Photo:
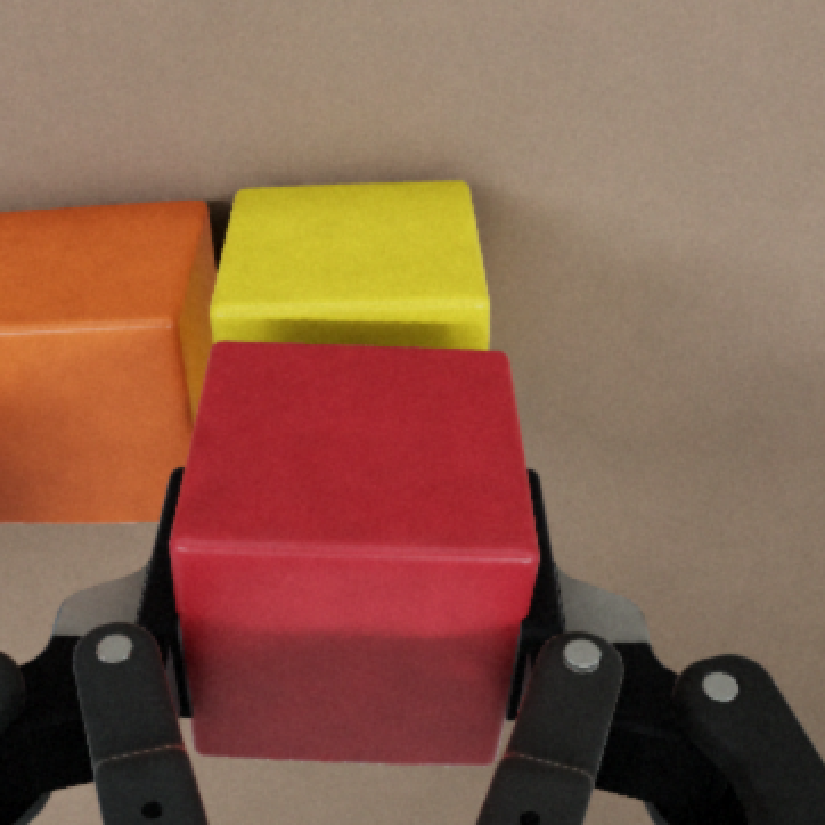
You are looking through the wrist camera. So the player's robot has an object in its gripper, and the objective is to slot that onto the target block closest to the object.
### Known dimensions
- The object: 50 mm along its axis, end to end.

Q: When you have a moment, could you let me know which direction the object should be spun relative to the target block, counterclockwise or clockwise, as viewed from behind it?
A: Counterclockwise

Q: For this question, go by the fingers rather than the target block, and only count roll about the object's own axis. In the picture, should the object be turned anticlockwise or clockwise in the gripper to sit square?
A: anticlockwise
